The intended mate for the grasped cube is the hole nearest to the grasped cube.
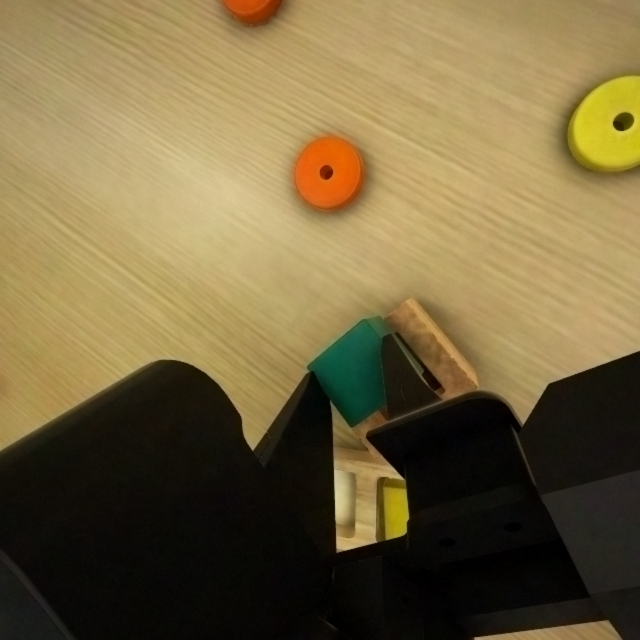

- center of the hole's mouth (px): [390, 383]
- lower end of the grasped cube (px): [373, 363]
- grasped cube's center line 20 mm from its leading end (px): [360, 372]
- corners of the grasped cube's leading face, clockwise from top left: [326, 357], [379, 313], [425, 370], [367, 412]
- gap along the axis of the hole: 2.8 mm
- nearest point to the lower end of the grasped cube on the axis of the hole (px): [389, 385]
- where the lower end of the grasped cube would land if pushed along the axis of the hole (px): [374, 362]
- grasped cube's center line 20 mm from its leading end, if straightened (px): [364, 373]

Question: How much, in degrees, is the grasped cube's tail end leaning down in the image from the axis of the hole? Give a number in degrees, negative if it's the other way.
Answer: -1.1

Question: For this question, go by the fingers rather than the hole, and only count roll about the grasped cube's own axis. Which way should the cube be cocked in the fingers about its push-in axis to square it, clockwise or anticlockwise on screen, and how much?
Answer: clockwise, 12.3°

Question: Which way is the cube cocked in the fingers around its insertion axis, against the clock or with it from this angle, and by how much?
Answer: Against the clock, 12.3°

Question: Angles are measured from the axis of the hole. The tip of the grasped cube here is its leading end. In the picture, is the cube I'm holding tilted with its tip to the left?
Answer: No

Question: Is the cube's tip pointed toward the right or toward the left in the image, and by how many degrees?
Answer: Toward the right, 4.9°

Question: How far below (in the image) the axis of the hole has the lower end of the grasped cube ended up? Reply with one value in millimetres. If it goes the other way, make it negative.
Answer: -9.4
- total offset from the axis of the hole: 12.0 mm
